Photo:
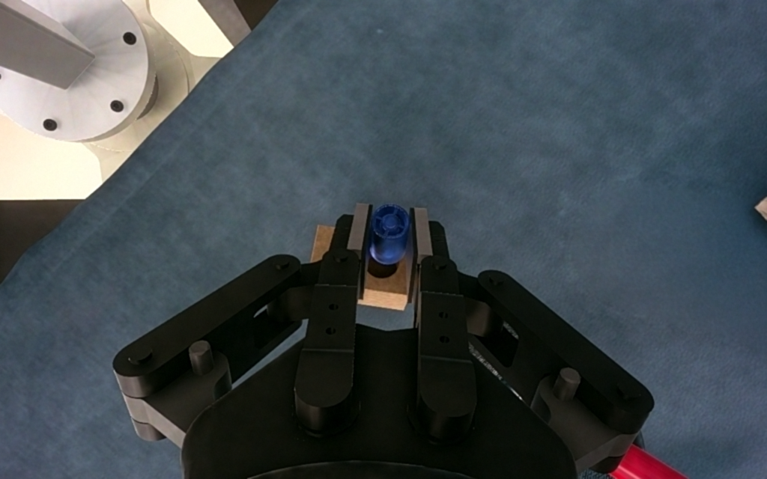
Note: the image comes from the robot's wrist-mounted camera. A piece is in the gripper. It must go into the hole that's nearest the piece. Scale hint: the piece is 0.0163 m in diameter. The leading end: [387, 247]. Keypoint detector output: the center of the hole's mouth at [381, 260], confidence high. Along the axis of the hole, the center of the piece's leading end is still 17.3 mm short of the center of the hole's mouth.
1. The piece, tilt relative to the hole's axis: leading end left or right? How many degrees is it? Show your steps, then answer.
Leading end at [387, 247]
30 mm back along its center line: [390, 221]
If it were straight, that would be at [391, 223]
The difference has a component of 0.8 px left
At about 2.56 px/mm, that's 0.8 / 2.56 = 0.3 mm
Its back end leans asin(0.3 / 30) = 1° that way, so its leading end points right
=> right, 1°

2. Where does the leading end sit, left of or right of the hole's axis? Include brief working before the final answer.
Leading end at [387, 247], hole at [381, 260]
Gap along the axis ≈ 17.3 mm
Pushed straight in, it lands at [386, 258]
Its miss has a component of 4.5 px right
Scale that way ≈ 2.05 px/mm
Offset = 4.5 / 2.05 = 2.2 mm
=> right

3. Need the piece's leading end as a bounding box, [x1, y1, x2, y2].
[370, 231, 405, 264]

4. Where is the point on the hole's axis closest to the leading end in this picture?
[382, 250]
